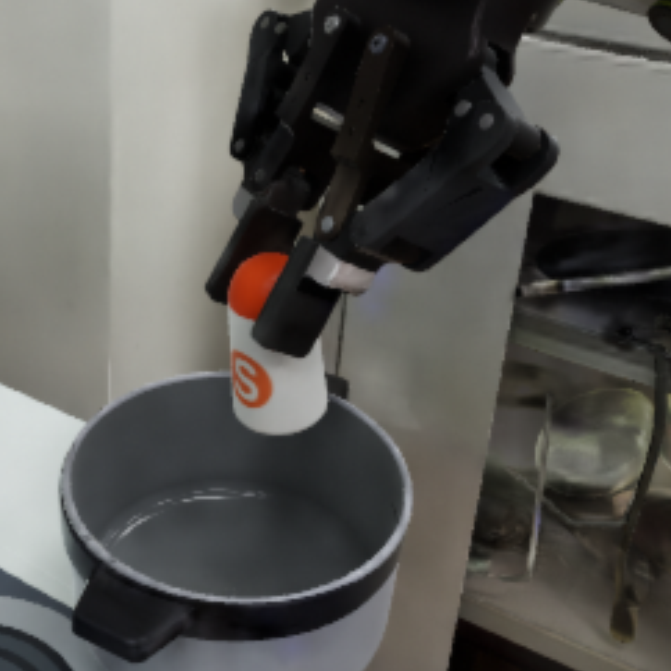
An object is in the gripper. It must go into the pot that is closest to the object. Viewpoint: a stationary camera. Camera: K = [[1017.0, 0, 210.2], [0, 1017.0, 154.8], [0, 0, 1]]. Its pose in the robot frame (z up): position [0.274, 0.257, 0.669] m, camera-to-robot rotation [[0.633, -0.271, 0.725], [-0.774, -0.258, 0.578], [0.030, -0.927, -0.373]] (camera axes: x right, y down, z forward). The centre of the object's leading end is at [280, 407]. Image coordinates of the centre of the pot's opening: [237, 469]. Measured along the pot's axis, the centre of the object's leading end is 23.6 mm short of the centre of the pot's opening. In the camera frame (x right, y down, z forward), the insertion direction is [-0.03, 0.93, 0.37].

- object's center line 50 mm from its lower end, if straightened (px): [288, 283]
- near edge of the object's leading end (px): [280, 438]

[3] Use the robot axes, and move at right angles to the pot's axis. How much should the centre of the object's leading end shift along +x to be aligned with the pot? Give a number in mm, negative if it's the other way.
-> -13
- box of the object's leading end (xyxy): [235, 378, 326, 438]

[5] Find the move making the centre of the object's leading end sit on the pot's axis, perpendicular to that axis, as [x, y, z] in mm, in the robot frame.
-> [-13.0, 8.2, 0.0]
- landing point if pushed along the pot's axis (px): [276, 461]
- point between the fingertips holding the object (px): [251, 324]
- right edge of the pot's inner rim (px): [404, 482]

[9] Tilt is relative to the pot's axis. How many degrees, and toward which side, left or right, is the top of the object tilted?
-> 7 degrees, left

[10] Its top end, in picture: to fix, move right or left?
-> right

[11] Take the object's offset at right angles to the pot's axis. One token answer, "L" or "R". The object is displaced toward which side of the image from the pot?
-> R
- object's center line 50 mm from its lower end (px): [270, 288]

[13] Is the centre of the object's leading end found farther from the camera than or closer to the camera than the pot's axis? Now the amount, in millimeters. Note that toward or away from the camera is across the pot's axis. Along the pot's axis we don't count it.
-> farther, 6 mm

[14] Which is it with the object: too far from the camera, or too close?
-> Too far from the camera, 6 mm.

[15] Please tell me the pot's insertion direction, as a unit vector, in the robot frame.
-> [0.00, 0.00, -1.00]
